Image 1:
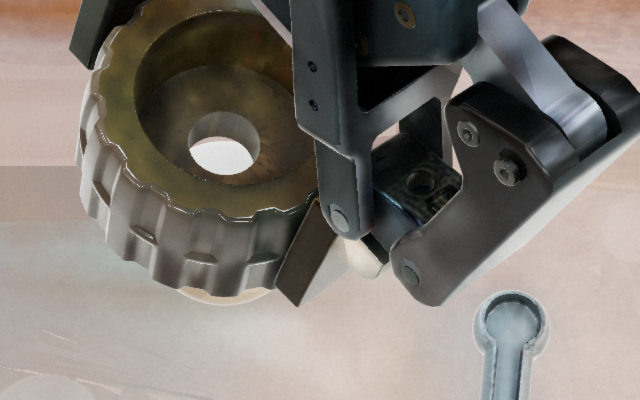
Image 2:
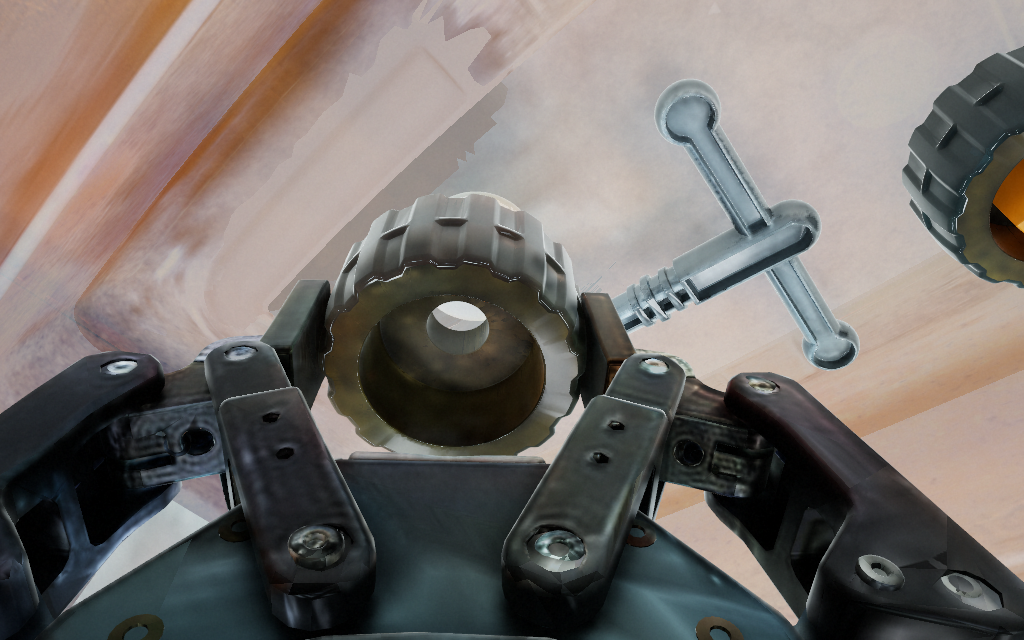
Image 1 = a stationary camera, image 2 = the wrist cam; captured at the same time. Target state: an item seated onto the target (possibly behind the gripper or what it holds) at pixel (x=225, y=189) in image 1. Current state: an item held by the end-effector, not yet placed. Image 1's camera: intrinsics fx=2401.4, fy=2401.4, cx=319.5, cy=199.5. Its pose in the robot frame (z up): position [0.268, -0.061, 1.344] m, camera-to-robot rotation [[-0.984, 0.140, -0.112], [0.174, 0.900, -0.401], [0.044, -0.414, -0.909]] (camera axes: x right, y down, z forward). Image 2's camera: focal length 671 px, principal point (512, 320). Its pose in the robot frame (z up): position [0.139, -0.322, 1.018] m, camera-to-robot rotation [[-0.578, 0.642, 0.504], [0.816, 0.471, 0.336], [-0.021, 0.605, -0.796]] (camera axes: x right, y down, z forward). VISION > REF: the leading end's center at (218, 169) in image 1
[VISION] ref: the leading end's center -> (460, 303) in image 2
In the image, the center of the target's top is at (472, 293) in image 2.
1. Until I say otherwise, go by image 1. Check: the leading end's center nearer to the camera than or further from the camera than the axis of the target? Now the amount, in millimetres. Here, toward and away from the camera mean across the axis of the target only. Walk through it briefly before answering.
Image 1: leading end at (218, 169), target at (225, 189)
Image 2: leading end at (460, 303), target at (472, 293)
Let g be the gap along the axis, d the offset away from image 1's camera, and s the offset to the right in image 1
s ≈ -1.5 mm
In image 1 it looks 4.2 mm out along the axis: 0.42 g + 0.91 d = 4.2
In image 2 it looks 3.1 mm out along the axis: 0.58 g - 0.5 d - 0.65 s = 3.1
Solving: g = 5.5 mm, d = 2.1 mm
Answer: Further, 2.1 mm

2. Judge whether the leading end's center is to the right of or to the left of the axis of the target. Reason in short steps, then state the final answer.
Leading end at (218, 169), target at (225, 189)
Gap along the axis ≈ 5.6 mm
Pushed straight on, it lands at (218, 180)
Its miss has a component of 7.0 px to the left
Scale that way ≈ 4.63 px/mm
Offset = 7.0 / 4.63 = 1.5 mm
Answer: Left

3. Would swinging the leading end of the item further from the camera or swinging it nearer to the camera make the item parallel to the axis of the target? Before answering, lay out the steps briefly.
If it were straight, the item would be seen about 25° from end-on
It's seen about 29° from end-on
Its back end leans 29 - 25 = 4° further from the camera, so its leading end points nearer to the camera
Answer: Further

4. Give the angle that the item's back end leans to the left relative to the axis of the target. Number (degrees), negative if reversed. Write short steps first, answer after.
Leading end at (218, 169)
30 mm back along its center line: (233, 100)
If it were straight, that would be at (219, 106)
The difference has a component of 13.4 px to the right
At about 4.93 px/mm, that's 13.4 / 4.93 = 2.7 mm
Its back end leans asin(2.7 / 30) = 5° that way, so its leading end points to the left
Answer: -5

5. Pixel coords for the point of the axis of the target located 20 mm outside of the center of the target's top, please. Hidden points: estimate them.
(226, 149)

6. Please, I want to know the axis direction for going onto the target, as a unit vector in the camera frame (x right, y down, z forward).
[-0.04, 0.41, 0.91]

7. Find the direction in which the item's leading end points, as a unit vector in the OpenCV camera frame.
[-0.13, 0.46, 0.88]

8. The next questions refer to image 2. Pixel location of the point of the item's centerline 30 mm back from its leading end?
(452, 372)

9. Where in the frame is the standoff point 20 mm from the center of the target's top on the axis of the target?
(466, 340)

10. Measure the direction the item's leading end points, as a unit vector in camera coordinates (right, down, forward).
[0.00, -0.52, 0.85]

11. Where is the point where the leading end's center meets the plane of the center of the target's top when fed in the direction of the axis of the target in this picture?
(462, 291)
